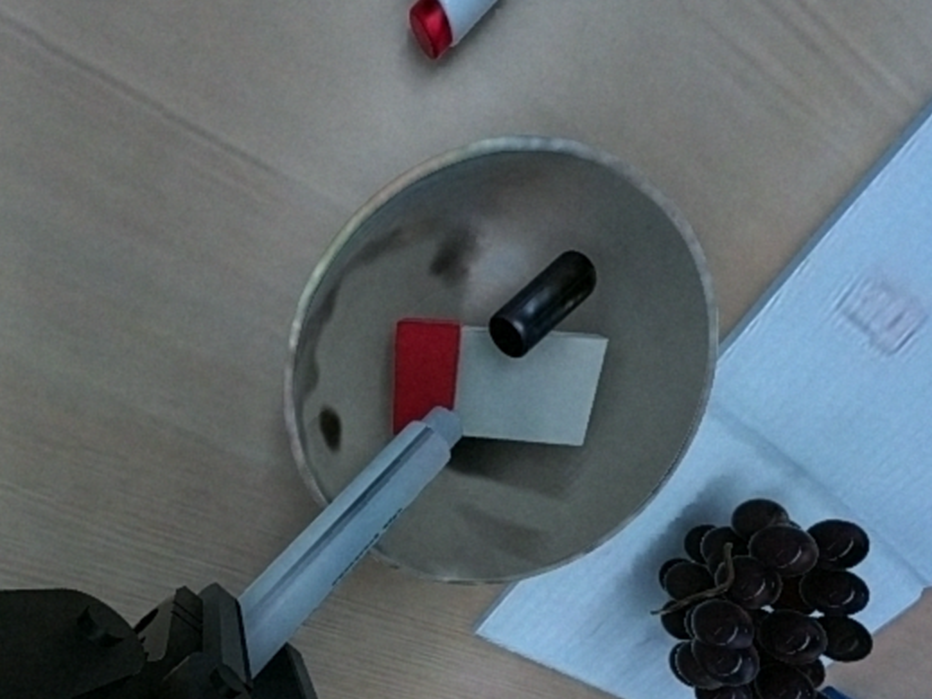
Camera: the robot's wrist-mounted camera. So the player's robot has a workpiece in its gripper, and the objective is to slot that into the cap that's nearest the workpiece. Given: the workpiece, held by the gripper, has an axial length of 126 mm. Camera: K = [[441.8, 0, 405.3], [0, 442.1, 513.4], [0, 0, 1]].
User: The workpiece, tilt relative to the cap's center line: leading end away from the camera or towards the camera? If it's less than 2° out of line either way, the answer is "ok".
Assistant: away
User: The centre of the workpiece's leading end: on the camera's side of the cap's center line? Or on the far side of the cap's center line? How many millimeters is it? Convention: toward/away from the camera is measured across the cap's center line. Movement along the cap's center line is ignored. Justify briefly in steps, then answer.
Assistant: Leading end at (458, 411), cap at (505, 338)
Gap along the axis ≈ 25.0 mm
Pushed straight in, it lands at (518, 356)
Its miss has a component of 1.9 px away from the camera
Scale that way ≈ 1.91 px/mm
Offset = 1.9 / 1.91 = 1.0 mm
Answer: far side, 1.0 mm
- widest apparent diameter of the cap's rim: 44 px
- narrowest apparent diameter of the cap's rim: 24 px
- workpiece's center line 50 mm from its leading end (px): (340, 537)
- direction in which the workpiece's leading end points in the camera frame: [0.63, -0.71, 0.32]
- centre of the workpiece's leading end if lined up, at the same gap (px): (444, 393)
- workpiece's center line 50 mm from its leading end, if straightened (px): (328, 530)
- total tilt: 12°
